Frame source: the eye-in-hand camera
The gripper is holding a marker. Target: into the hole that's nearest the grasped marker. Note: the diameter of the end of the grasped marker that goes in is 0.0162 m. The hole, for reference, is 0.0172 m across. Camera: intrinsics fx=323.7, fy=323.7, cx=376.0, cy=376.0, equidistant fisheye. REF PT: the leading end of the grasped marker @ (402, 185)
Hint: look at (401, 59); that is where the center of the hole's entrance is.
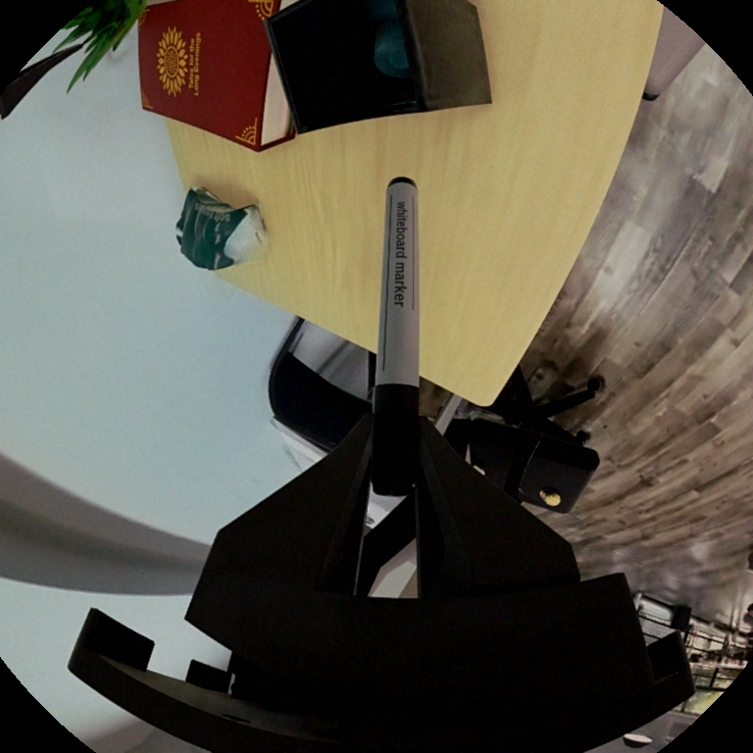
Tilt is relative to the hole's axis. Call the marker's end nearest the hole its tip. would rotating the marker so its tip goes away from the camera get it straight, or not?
no
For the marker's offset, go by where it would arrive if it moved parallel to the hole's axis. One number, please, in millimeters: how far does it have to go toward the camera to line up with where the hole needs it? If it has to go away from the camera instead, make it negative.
-3.7 mm
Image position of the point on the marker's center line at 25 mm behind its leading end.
(401, 220)
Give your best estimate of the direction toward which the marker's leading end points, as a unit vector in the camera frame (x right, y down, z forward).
[0.05, -0.97, 0.23]
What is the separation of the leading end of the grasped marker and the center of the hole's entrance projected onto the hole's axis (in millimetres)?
121.7 mm
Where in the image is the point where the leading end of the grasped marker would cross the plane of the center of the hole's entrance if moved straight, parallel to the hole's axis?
(401, 56)
